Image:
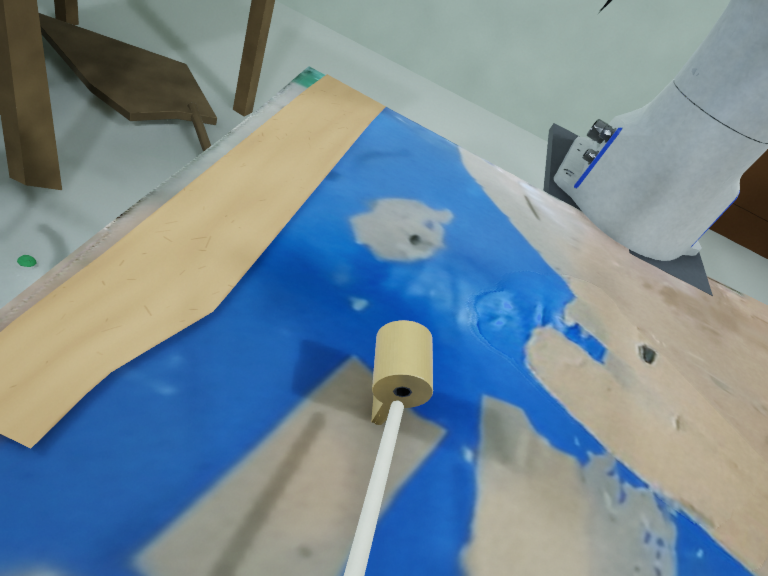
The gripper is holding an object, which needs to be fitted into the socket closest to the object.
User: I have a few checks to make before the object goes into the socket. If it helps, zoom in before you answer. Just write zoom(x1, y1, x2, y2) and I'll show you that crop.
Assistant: zoom(330, 360, 430, 460)
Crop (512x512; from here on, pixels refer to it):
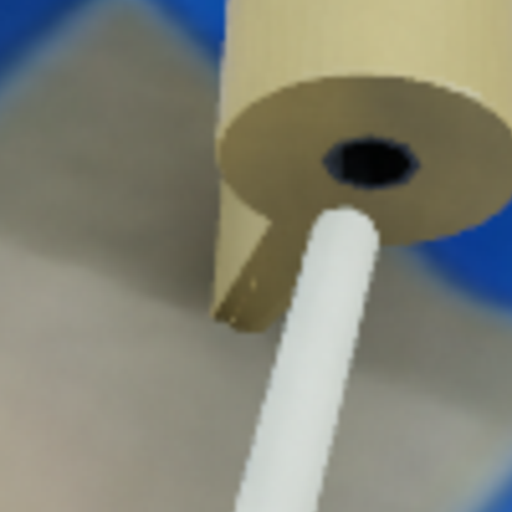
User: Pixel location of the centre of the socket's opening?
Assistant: [371, 163]
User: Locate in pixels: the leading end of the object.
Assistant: [347, 225]
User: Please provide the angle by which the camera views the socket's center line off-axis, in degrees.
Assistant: 57 degrees
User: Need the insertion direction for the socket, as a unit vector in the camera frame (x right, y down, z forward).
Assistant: [0.05, -0.71, 0.70]
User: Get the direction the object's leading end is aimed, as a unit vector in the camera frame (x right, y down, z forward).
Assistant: [0.20, -0.52, 0.83]
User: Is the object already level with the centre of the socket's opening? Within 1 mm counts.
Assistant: No
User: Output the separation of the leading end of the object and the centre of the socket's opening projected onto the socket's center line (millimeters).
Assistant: 7.2 mm
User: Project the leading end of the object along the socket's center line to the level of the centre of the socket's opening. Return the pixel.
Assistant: [350, 163]
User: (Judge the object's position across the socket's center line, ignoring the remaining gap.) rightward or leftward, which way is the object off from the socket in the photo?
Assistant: leftward
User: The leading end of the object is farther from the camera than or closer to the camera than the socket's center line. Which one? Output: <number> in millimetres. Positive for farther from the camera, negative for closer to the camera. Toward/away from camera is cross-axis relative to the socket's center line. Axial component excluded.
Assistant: 0.1
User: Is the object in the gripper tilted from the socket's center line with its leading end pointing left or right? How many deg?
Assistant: Right, 9 degrees
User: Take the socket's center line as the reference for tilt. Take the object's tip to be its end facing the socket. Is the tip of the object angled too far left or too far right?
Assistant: Too far right
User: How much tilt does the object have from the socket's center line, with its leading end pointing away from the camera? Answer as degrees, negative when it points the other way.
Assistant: 13
